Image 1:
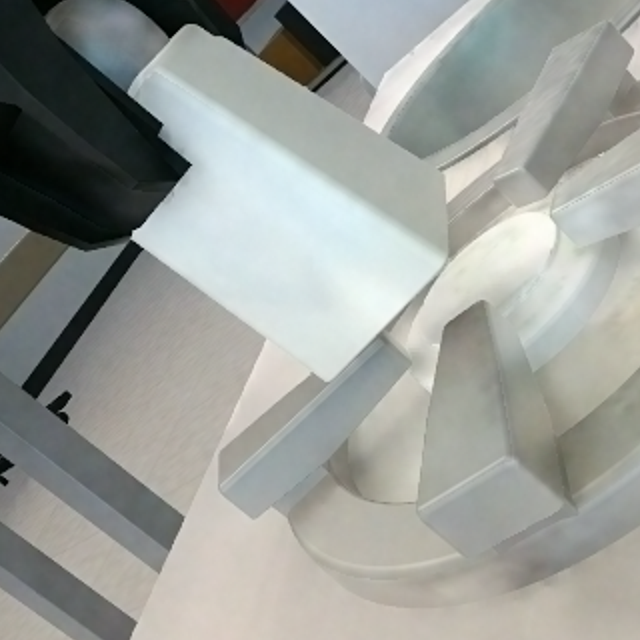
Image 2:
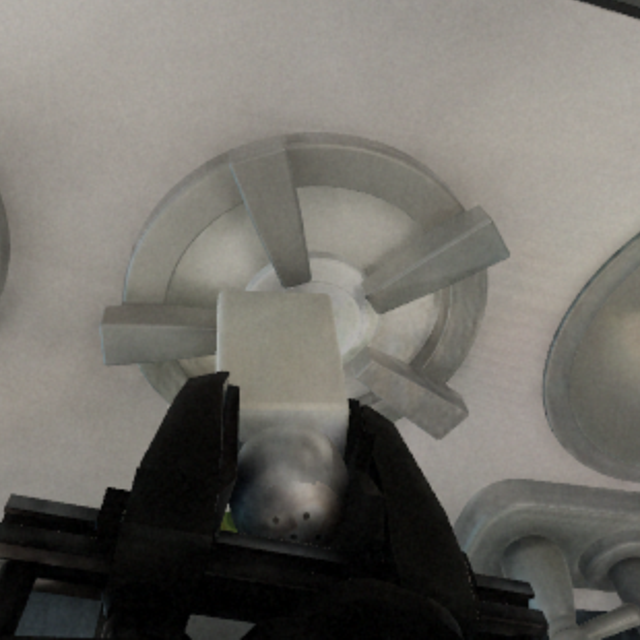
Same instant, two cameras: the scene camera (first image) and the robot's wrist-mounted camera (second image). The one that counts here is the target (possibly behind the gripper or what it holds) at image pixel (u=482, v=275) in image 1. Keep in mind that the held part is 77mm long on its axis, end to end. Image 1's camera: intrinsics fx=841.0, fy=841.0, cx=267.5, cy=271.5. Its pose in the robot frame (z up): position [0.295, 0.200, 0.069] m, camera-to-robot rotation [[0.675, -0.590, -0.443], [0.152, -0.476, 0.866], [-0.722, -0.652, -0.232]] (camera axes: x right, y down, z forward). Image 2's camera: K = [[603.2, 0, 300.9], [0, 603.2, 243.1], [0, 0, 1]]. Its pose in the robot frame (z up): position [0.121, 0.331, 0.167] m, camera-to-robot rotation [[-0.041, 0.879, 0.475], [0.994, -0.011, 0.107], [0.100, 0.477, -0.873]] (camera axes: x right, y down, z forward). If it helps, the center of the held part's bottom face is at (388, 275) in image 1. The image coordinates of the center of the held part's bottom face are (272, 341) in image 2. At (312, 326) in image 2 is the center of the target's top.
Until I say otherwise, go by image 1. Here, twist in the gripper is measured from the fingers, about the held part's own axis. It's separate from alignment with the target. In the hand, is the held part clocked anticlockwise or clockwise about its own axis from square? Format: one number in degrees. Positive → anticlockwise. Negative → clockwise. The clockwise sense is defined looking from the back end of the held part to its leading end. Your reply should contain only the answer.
12
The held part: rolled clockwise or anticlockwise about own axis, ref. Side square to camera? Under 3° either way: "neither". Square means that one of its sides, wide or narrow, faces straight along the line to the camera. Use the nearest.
Clockwise
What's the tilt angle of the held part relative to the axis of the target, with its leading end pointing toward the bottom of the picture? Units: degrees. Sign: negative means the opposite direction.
-9
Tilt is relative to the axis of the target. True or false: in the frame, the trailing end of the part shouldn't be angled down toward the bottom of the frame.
True
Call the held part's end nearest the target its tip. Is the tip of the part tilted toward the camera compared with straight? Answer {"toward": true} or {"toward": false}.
{"toward": true}
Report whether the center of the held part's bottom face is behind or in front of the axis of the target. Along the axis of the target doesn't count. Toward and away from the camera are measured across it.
In front
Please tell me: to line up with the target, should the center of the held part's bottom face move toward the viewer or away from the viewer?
Away
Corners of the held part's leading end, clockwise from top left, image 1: (446, 170), (451, 261), (326, 388), (341, 286)
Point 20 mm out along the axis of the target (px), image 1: (416, 210)
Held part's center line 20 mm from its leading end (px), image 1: (302, 217)
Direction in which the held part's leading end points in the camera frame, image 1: [0.82, 0.54, 0.18]
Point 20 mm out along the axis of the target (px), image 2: (319, 363)
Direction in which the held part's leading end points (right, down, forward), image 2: [-0.08, -0.33, 0.94]
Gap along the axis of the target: 18.6 mm
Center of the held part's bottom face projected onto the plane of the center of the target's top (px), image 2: (269, 308)
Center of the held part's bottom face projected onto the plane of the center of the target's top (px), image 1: (453, 337)
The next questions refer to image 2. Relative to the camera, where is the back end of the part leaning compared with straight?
Toward the camera
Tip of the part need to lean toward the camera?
Yes
